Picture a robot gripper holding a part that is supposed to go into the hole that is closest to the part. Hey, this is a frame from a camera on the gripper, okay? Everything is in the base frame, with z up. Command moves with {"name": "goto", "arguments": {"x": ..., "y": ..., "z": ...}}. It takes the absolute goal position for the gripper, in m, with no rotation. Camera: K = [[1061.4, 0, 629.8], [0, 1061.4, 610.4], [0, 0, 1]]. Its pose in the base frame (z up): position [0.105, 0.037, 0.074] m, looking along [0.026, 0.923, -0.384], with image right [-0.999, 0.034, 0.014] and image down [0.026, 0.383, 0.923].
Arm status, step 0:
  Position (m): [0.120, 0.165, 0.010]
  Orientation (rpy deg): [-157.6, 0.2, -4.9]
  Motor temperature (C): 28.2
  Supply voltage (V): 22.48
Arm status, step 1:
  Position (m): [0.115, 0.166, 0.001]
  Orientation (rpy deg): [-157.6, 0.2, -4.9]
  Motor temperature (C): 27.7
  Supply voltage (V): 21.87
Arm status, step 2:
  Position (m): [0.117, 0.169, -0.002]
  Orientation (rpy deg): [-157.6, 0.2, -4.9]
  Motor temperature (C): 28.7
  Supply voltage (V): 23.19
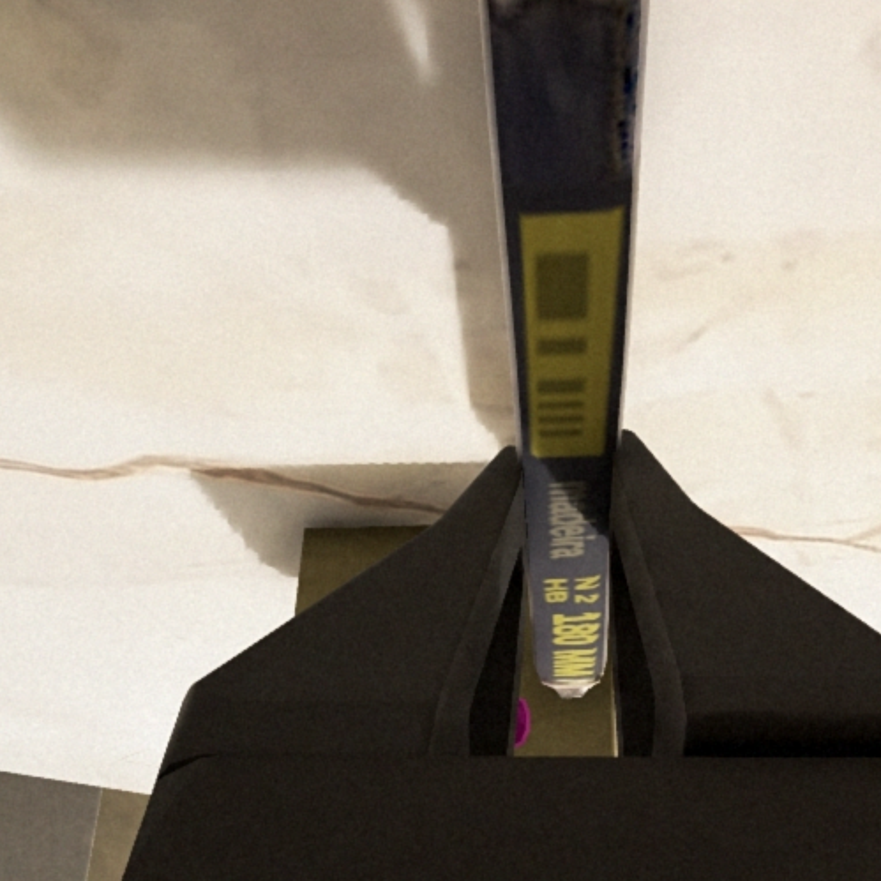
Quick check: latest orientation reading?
[-157.6, 0.2, -4.9]
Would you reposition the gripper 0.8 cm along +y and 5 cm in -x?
{"name": "goto", "arguments": {"x": 0.067, "y": 0.177, "z": -0.002}}
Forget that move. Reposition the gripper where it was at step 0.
{"name": "goto", "arguments": {"x": 0.120, "y": 0.165, "z": 0.010}}
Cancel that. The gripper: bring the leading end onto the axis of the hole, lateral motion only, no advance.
{"name": "goto", "arguments": {"x": 0.135, "y": 0.169, "z": 0.001}}
